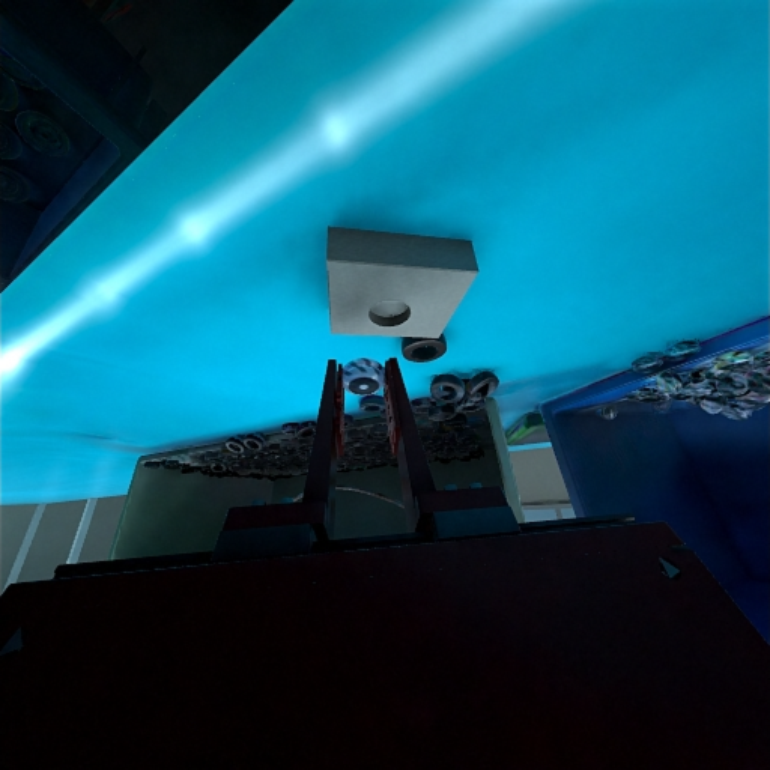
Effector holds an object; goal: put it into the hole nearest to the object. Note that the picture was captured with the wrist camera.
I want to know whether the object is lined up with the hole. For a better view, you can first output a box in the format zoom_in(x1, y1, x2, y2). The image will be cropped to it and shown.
zoom_in(290, 250, 450, 410)
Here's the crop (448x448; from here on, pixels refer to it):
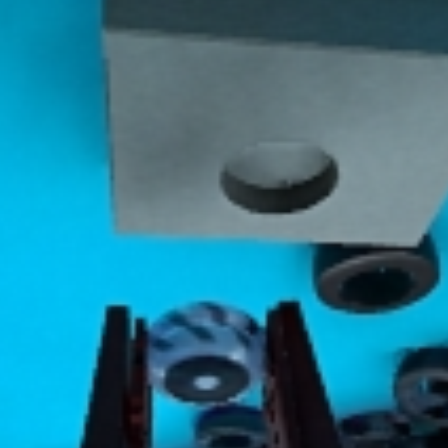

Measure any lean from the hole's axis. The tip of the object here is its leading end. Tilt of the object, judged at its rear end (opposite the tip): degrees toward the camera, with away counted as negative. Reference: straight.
12°

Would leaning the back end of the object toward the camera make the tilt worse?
Yes

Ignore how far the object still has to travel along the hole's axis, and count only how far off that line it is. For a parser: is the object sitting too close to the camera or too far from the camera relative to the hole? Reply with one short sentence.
It is too far from the camera.

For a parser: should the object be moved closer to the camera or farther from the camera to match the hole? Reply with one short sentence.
It should be moved closer to the camera.

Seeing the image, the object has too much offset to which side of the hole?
The left

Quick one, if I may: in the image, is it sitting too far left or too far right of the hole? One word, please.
left
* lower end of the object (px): (204, 330)
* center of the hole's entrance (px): (279, 180)
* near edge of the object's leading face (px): (199, 296)
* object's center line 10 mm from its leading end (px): (206, 373)
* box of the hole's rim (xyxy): [220, 140, 338, 214]
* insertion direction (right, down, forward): [-0.06, -0.92, 0.38]
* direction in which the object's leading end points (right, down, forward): [-0.08, -0.82, 0.56]
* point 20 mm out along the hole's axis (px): (286, 265)
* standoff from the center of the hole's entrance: 31.4 mm
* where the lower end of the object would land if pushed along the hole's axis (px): (200, 193)
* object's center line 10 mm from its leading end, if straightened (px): (205, 379)
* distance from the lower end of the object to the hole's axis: 16.4 mm
